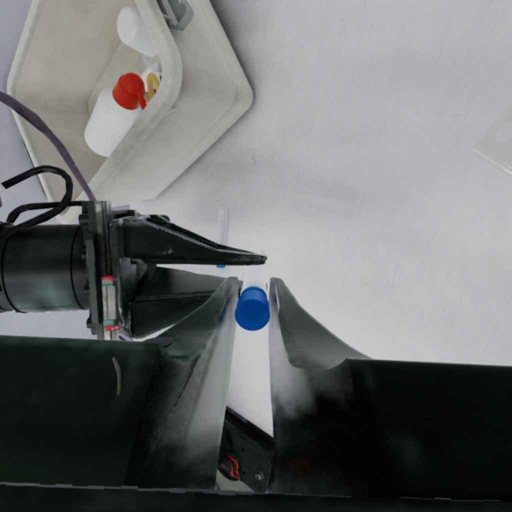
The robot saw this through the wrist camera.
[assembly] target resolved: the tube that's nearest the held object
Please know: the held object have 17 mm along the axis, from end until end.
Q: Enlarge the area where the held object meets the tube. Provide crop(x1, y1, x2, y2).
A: crop(210, 250, 310, 350)
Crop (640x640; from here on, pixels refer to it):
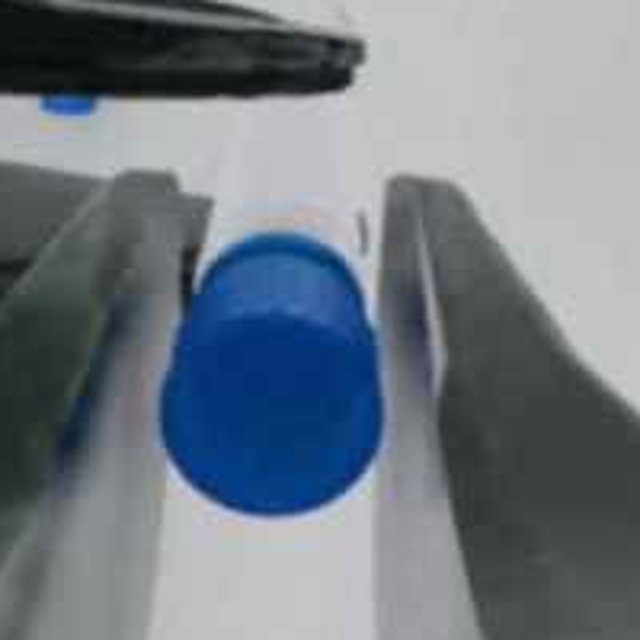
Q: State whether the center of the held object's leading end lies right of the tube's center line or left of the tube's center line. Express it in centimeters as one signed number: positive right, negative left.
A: 0.03
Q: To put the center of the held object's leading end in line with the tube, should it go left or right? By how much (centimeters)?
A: Left, 0.03 cm
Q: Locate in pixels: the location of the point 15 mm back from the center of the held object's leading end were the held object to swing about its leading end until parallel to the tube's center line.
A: (275, 371)
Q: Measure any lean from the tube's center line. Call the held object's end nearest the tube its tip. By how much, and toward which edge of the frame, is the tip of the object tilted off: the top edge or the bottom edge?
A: 8° toward the top edge
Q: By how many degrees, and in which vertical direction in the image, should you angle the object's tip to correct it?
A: 8° down
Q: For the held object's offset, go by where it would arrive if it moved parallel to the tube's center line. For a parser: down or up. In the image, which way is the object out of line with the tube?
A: up
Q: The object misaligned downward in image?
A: No
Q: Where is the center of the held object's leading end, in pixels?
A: (280, 303)
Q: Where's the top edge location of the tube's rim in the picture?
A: (279, 209)
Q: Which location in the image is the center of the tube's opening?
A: (279, 288)
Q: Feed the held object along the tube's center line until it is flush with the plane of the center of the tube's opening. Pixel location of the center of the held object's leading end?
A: (284, 253)
